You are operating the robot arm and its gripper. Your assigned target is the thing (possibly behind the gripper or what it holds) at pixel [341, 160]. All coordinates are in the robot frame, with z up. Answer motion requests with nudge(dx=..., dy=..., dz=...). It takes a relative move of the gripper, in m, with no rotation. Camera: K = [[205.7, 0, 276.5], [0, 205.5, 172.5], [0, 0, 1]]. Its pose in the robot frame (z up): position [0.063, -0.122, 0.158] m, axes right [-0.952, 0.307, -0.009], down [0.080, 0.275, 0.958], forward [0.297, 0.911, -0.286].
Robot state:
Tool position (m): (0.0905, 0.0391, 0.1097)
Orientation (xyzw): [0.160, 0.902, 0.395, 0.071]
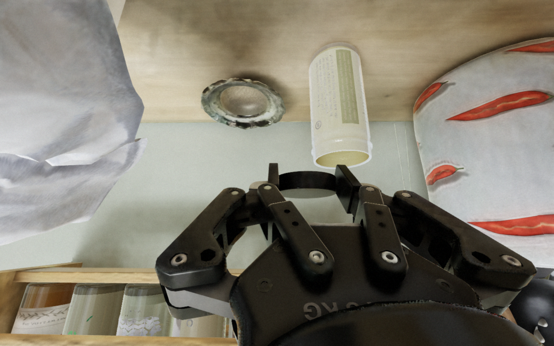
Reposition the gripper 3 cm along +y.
nudge(dx=0.0000, dy=0.0300, dz=0.0000)
